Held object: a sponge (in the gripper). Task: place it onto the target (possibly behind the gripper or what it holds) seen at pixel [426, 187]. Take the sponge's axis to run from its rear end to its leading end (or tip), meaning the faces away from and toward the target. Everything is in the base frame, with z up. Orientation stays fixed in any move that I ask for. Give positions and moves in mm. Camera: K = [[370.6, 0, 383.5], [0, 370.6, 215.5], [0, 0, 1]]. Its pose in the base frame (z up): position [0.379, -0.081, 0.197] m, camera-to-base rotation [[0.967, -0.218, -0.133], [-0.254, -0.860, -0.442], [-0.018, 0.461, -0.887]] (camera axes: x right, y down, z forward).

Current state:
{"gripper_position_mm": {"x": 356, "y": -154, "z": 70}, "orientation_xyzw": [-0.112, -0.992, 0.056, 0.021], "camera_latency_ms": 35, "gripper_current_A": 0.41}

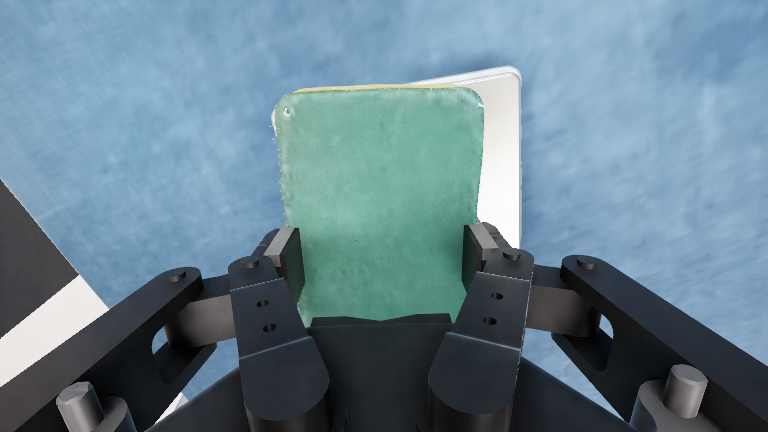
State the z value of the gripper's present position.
70 mm

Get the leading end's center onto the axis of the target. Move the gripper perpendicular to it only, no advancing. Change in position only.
{"x": 22, "y": -7, "z": 0}

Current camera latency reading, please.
35 ms
